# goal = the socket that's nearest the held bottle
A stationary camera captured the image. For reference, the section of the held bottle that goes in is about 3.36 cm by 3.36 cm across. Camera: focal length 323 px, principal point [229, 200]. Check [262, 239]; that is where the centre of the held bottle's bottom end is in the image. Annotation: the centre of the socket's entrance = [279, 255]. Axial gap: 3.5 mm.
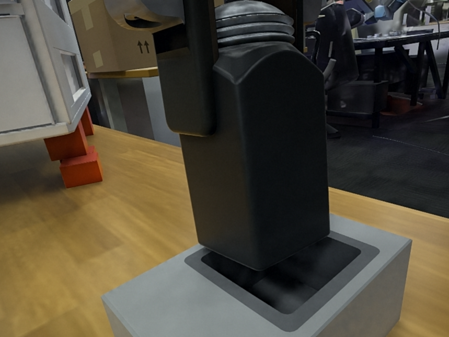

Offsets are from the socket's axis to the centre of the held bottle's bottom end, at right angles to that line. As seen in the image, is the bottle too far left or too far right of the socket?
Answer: Too far left
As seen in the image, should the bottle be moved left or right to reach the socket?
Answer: Right
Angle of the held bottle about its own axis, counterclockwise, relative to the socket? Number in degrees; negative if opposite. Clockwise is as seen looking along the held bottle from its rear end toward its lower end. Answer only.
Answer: -3
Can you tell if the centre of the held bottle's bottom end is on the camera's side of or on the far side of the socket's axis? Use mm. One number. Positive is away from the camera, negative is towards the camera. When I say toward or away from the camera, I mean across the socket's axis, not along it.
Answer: +5
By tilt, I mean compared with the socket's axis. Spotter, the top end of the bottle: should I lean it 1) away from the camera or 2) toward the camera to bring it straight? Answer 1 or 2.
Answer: 2
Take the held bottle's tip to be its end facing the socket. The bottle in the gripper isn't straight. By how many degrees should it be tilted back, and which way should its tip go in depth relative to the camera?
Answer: 9°, tip away from the camera
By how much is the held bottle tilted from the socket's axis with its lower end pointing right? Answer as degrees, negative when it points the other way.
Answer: +2
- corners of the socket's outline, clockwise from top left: [197, 259], [273, 215], [364, 250], [287, 317]
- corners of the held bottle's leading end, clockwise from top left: [195, 244], [264, 216], [333, 234], [259, 274]
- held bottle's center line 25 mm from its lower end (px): [254, 167]
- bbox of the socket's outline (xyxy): [197, 215, 364, 317]
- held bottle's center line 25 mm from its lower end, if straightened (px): [257, 170]
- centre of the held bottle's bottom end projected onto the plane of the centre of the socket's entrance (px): [262, 247]
